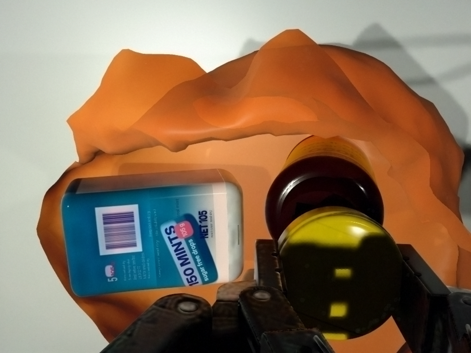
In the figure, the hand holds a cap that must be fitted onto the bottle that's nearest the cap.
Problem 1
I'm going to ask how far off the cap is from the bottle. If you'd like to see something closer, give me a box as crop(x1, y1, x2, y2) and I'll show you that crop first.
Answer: crop(240, 150, 430, 340)
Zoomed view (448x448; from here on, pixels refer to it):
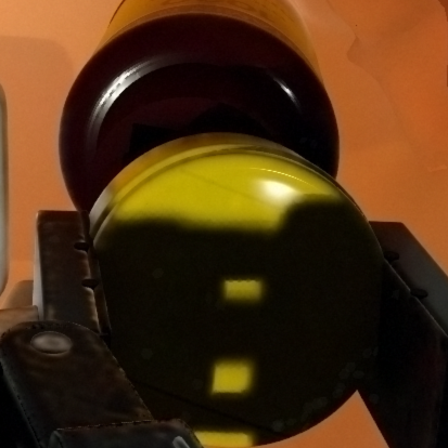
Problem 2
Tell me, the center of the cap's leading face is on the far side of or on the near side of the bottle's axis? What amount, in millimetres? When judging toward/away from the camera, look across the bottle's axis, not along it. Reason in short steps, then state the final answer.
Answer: Leading end at (217, 270), bottle at (189, 196)
Gap along the axis ≈ 22.1 mm
Pushed straight on, it lands at (220, 217)
Its miss has a component of 17.4 px to the far side
Scale that way ≈ 5.94 px/mm
Offset = 17.4 / 5.94 = 2.9 mm
Final answer: Far side, 2.9 mm
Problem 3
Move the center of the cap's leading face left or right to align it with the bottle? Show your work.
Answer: Leading end at (217, 270), bottle at (189, 196)
Gap along the axis ≈ 22.1 mm
Pushed straight on, it lands at (220, 217)
Its miss has a component of 33.2 px right
Scale that way ≈ 6.4 px/mm
Offset = 33.2 / 6.4 = 5.2 mm
Final answer: Left
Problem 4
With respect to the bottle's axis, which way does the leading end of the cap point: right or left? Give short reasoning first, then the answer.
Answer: Leading end at (217, 270)
10 mm back along its center line: (230, 294)
If it were straight, that would be at (216, 299)
The difference has a component of 13.9 px right
At about 7.69 px/mm, that's 13.9 / 7.69 = 1.8 mm
Its tail end leans asin(1.8 / 10) = 10° that way, so its leading end points left
Final answer: Left
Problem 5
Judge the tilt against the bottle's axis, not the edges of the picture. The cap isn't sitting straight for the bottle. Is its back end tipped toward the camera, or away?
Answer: Toward
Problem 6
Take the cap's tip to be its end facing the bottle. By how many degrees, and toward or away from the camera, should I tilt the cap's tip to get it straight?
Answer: 5 degrees, toward the camera.
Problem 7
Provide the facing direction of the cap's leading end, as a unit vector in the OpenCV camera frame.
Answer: [0.02, -0.14, 0.99]
